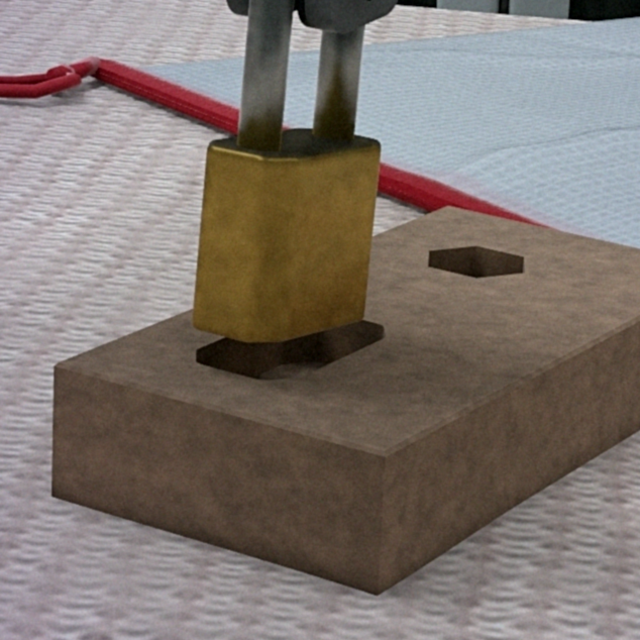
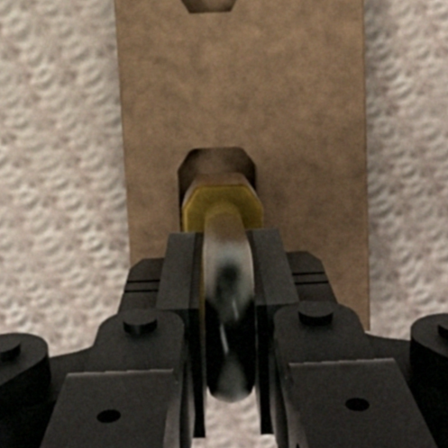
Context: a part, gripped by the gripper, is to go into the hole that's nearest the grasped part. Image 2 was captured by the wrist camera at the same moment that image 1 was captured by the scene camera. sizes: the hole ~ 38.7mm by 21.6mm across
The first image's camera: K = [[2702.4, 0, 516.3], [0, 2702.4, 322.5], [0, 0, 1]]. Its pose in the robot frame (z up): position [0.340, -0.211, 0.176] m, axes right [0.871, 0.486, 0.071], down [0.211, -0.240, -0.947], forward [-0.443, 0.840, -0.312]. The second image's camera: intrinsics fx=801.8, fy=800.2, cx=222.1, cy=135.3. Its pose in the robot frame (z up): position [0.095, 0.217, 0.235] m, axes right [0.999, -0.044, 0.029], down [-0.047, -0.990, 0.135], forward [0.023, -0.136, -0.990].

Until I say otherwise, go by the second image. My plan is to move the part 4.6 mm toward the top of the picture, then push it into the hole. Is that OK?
No. Tilt the part's rear end 5.5° toward the bottom of the picture, pivoting on its leading end. Then make that move, and guide it straight in.
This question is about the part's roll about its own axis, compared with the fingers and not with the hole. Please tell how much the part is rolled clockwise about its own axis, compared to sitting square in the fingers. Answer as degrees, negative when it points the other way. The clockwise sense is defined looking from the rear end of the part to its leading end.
1.3
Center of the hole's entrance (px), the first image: (292, 343)
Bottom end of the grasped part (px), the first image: (279, 321)
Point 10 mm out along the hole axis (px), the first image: (294, 288)
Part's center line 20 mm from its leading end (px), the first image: (290, 208)
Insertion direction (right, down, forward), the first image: [-0.07, 0.95, 0.31]
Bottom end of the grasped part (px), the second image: (221, 239)
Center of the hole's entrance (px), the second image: (219, 217)
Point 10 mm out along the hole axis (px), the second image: (220, 226)
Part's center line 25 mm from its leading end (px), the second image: (223, 257)
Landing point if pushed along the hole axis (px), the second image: (220, 234)
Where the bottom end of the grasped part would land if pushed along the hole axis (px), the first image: (278, 350)
